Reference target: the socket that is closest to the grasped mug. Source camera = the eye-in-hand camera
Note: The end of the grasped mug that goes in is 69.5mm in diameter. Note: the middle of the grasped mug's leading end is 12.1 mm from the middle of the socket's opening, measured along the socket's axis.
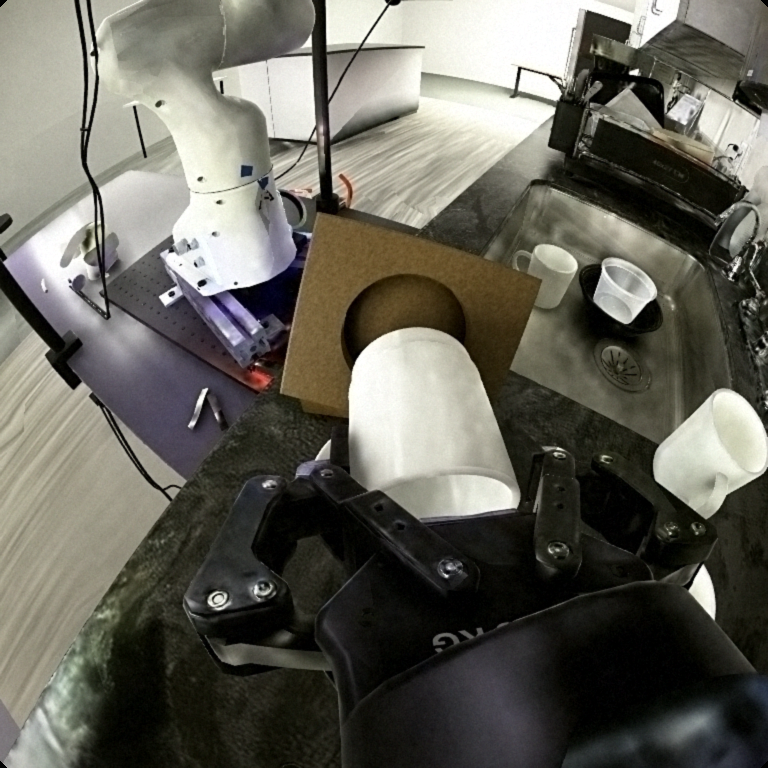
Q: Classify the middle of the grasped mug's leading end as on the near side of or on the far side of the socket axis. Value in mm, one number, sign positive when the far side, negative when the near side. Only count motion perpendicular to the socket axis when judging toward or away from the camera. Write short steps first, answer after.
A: Leading end at (412, 376), socket at (407, 339)
Gap along the axis ≈ 12.1 mm
Pushed straight in, it lands at (410, 368)
Its miss has a component of 28.6 px to the far side
Scale that way ≈ 1.65 px/mm
Offset = 28.6 / 1.65 = 17.3 mm
=> +17.3
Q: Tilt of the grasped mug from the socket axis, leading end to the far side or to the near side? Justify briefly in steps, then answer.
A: Leading end at (412, 376)
50 mm back along its center line: (425, 448)
If it were straight, that would be at (420, 420)
The difference has a component of 31.6 px to the far side
At about 1.92 px/mm, that's 31.6 / 1.92 = 16.5 mm
Its tail end leans asin(16.5 / 50) = 19° that way, so its leading end points to the near side
=> near side
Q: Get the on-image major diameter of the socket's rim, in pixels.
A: 131 px
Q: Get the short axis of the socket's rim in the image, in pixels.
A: 125 px
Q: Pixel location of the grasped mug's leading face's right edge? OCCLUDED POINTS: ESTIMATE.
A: (470, 364)
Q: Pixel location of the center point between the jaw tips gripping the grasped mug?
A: (422, 435)
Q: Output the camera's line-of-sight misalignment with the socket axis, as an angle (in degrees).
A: 17 degrees
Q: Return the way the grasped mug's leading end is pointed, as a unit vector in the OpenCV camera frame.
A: [-0.06, -0.67, 0.74]
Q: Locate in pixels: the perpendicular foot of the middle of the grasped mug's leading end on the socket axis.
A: (408, 346)
